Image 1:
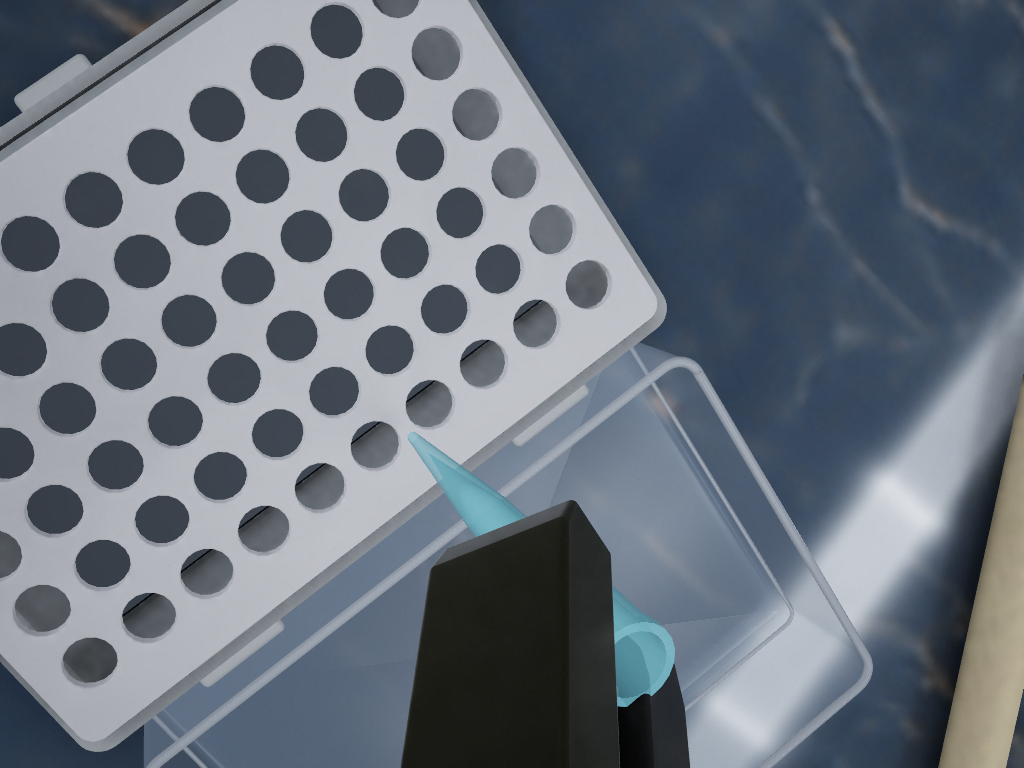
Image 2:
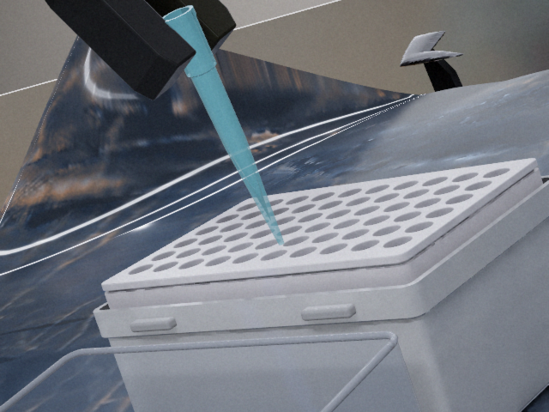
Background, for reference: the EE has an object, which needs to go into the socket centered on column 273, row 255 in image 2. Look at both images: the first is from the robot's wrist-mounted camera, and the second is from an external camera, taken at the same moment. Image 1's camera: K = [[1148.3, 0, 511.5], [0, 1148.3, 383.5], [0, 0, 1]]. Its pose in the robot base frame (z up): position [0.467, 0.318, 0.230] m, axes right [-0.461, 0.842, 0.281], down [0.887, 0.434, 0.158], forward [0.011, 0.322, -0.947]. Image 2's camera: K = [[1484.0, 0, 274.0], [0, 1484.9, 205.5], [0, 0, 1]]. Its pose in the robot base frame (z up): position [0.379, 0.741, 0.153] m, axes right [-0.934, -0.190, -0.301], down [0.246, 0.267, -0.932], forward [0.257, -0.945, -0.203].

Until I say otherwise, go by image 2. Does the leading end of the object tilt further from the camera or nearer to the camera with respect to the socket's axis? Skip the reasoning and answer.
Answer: further

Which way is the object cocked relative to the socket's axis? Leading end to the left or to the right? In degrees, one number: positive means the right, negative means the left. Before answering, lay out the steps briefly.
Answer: Leading end at (281, 243)
50 mm back along its center line: (207, 80)
If it were straight, that would be at (224, 67)
The difference has a component of 20.2 px to the left
At about 3.83 px/mm, that's 20.2 / 3.83 = 5.3 mm
Its tail end leans asin(5.3 / 50) = 6° that way, so its leading end points to the right
Final answer: 6

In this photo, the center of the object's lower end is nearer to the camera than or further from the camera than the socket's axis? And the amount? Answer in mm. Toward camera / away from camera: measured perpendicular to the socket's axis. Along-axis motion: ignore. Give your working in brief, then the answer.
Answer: Image 2: leading end at (281, 243), socket at (273, 255)
Image 1: leading end at (412, 436), socket at (376, 446)
Let g be the gap along the axis, d the offset away from image 2's camera, and s the offset to the right in image 2
s ≈ 3.0 mm
In image 2 it looks 2.2 mm out along the axis: 0.97 g + 0.23 d = 2.2
In image 1 it looks 2.3 mm out along the axis: 0.27 g - 0.73 d - 0.63 s = 2.3
Solving: g = 3.3 mm, d = -4.5 mm
Final answer: nearer, 4.5 mm
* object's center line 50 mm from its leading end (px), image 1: (553, 579)
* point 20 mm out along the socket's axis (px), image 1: (400, 476)
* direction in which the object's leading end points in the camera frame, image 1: [-0.40, -0.28, 0.87]
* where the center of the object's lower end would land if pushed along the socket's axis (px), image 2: (285, 255)
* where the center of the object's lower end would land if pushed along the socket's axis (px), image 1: (408, 432)
